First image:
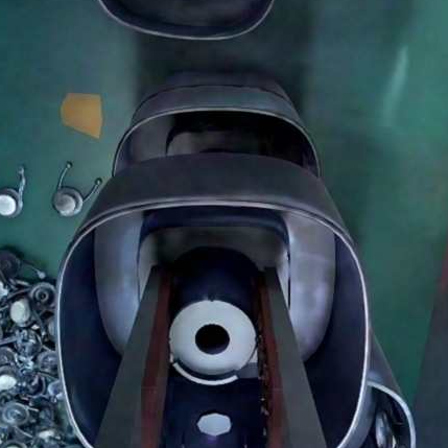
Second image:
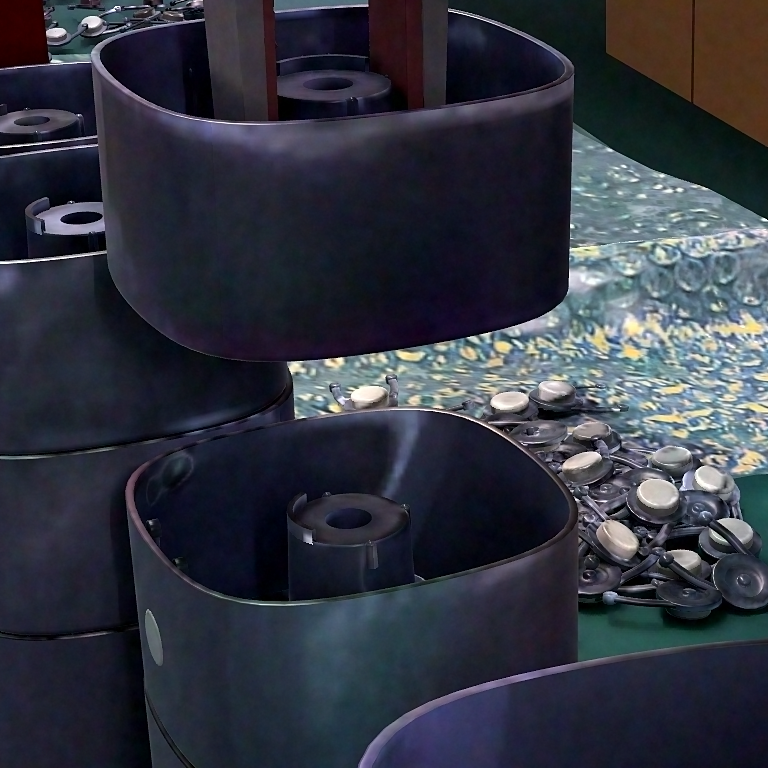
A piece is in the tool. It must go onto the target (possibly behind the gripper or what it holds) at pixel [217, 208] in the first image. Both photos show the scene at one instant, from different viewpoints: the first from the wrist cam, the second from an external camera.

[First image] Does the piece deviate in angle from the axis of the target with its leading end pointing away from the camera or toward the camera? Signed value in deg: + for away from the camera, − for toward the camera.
1
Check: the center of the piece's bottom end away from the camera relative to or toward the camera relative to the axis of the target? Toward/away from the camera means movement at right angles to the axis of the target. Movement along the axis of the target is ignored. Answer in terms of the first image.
away
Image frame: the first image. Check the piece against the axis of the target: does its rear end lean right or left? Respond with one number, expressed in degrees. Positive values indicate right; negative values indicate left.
-1
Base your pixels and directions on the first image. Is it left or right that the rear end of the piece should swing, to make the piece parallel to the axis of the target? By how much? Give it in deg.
right, 1 deg
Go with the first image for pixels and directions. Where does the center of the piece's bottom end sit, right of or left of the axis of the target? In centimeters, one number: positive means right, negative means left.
-0.13
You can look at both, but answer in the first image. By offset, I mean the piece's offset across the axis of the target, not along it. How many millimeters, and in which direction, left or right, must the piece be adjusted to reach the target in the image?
1.3 mm, right
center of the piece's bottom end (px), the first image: (214, 272)
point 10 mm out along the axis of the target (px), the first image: (217, 218)
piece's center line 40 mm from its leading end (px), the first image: (212, 344)
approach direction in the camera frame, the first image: [0.01, -0.26, 0.97]
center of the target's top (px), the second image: (346, 495)
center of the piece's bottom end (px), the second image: (333, 278)
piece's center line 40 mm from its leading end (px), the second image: (327, 71)
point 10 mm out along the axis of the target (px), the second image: (344, 449)
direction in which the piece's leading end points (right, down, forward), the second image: [0.02, 0.92, 0.38]
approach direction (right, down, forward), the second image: [0.04, 0.92, 0.38]
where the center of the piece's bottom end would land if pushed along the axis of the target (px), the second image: (344, 485)
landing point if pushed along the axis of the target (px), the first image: (213, 218)
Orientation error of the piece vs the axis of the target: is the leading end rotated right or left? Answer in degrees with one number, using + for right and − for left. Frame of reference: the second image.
-1
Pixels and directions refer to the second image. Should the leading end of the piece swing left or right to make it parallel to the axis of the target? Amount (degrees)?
right, 1 deg
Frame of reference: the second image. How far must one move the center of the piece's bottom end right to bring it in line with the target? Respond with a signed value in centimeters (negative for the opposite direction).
0.03
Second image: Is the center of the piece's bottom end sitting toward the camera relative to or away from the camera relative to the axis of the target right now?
away
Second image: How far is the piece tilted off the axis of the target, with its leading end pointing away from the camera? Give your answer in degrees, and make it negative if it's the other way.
0
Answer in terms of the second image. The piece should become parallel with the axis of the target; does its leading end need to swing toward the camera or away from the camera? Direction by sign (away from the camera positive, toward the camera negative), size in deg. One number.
0
